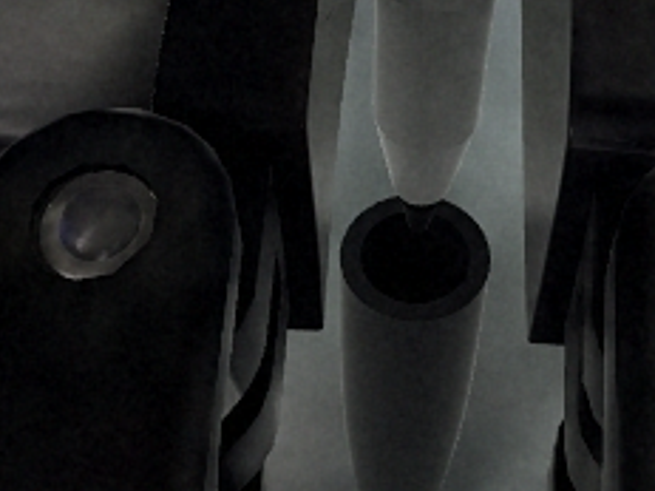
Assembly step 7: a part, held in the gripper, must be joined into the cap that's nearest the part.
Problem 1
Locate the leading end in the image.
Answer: [417, 228]

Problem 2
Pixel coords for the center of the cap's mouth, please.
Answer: [415, 256]

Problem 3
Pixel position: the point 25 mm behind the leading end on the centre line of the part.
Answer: [431, 43]

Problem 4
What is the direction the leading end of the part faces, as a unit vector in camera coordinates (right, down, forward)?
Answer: [-0.07, 0.66, 0.75]

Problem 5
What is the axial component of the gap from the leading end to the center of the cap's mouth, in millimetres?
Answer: 1 mm

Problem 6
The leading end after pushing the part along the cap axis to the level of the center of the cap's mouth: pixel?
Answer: [417, 234]

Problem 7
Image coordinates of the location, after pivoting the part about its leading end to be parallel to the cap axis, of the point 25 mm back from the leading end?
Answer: [432, 34]

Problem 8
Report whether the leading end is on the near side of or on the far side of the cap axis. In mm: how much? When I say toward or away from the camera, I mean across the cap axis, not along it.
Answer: far side, 2 mm

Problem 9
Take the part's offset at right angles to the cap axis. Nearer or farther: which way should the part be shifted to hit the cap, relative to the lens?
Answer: Nearer

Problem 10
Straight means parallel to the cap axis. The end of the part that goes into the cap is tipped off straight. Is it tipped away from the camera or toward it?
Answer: away

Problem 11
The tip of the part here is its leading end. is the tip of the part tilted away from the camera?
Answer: yes
